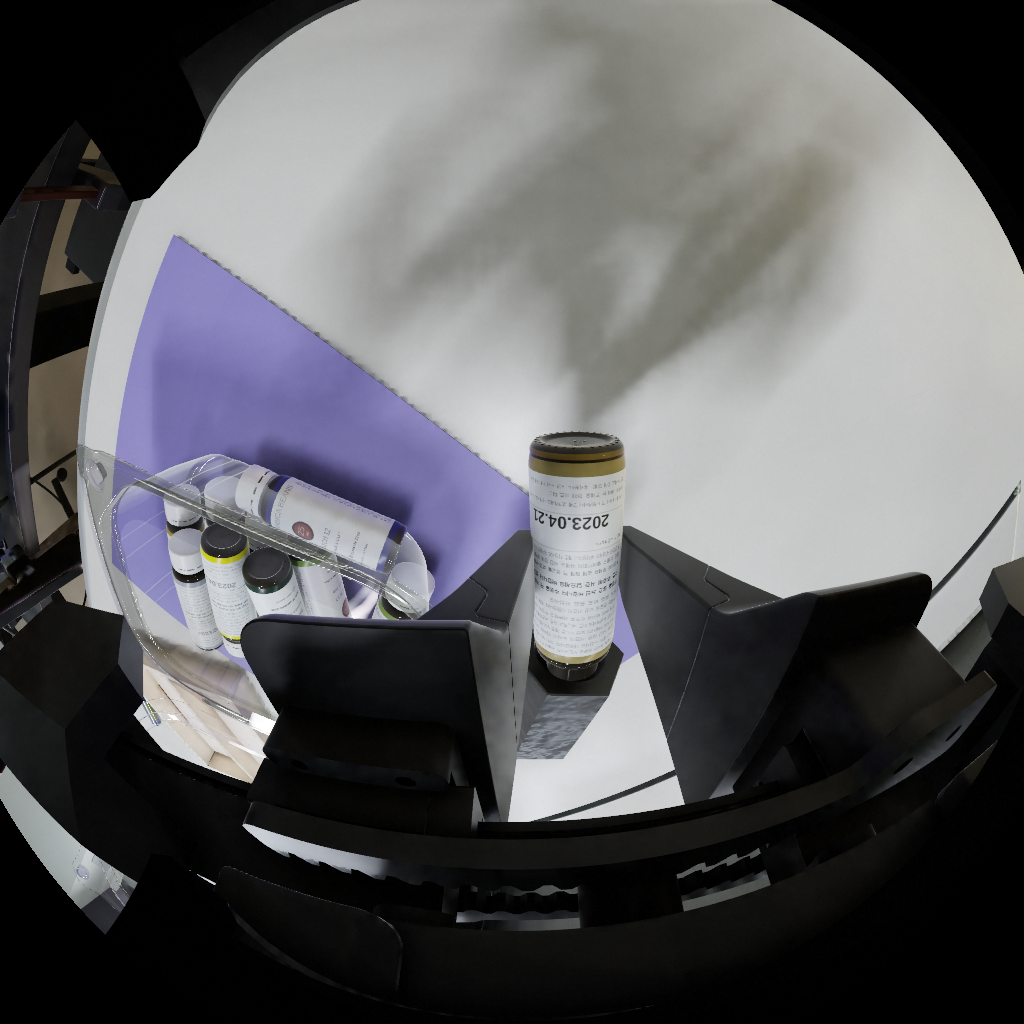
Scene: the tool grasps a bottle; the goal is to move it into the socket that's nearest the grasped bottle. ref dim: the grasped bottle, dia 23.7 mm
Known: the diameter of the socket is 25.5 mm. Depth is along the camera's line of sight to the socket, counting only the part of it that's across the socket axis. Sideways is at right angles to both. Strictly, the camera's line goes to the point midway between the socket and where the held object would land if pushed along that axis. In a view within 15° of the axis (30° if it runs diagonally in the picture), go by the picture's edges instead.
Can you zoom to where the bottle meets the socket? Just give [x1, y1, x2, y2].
[370, 290, 800, 720]
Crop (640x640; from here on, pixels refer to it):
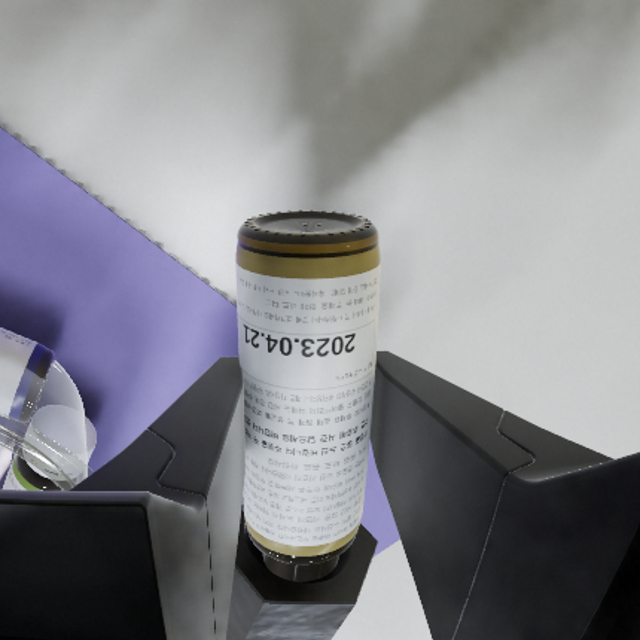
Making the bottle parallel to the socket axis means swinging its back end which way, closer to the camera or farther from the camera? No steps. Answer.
closer
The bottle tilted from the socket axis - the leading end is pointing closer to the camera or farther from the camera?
closer
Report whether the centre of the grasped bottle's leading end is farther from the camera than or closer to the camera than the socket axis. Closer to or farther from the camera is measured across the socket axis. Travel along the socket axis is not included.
closer
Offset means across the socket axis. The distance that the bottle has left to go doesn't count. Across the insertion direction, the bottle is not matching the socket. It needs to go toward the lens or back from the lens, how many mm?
Back from the lens, 9.1 mm.
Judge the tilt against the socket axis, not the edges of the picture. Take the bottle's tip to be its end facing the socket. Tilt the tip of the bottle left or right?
Left
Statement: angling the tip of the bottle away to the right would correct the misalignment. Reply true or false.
false
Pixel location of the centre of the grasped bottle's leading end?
[301, 555]
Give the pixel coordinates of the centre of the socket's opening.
[298, 537]
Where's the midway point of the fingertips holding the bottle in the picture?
[291, 381]
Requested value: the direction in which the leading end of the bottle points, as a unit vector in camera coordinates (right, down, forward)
[0.05, 0.93, 0.37]
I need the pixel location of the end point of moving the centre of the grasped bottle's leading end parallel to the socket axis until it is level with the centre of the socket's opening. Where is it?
[294, 568]
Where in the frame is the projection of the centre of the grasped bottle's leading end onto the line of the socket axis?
[304, 524]
